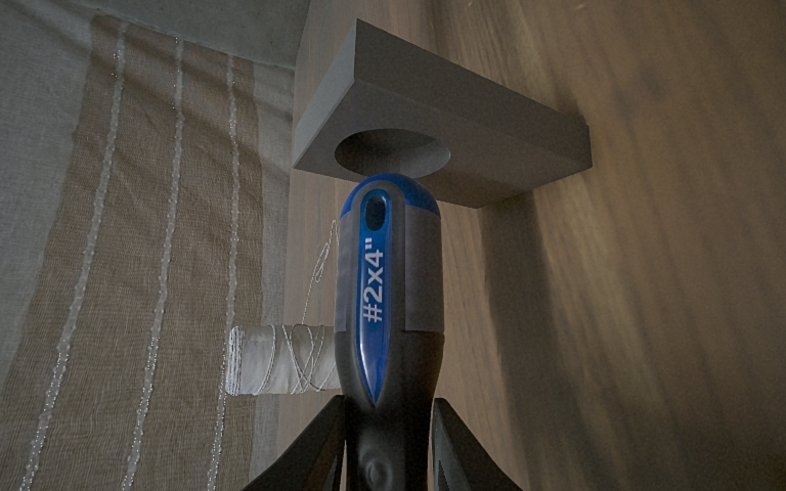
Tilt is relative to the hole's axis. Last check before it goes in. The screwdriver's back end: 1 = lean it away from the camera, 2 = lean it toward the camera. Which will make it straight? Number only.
1

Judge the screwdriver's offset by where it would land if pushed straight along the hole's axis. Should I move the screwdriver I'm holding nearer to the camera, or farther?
I should move it nearer.

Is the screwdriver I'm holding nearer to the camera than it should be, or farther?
It's farther than it should be.
